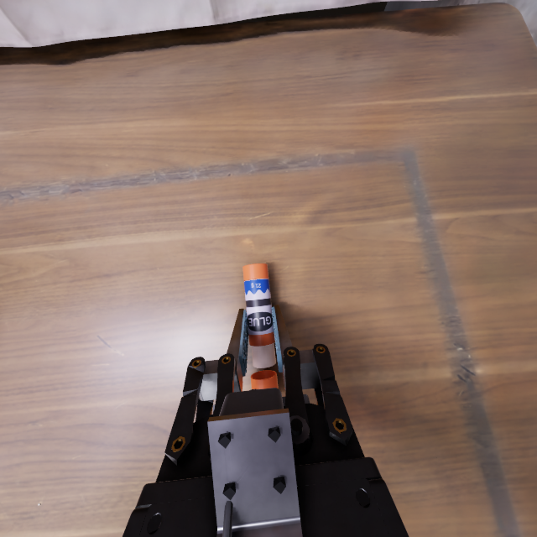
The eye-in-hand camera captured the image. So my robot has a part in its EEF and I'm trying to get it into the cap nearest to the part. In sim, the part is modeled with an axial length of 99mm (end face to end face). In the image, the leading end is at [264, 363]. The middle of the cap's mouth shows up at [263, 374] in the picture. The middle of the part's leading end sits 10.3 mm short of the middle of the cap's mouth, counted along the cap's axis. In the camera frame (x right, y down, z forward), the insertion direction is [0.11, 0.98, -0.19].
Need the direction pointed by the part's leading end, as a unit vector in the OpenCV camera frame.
[0.10, 0.99, -0.13]
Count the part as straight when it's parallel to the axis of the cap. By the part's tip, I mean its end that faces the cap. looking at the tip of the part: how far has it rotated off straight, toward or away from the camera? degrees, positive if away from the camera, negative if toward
+3.4°
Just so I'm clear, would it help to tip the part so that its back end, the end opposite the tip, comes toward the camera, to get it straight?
No
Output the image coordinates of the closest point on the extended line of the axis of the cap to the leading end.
[262, 363]
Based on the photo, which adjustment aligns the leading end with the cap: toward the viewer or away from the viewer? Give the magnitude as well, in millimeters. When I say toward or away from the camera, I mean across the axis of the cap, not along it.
Unclear from this view: probably between 7 mm toward and 5 mm away. I'd look again from closer, or from another side.
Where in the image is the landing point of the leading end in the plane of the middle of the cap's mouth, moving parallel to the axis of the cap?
[265, 375]
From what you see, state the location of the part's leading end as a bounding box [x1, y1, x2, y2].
[253, 359, 276, 368]
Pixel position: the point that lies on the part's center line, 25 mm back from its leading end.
[262, 337]
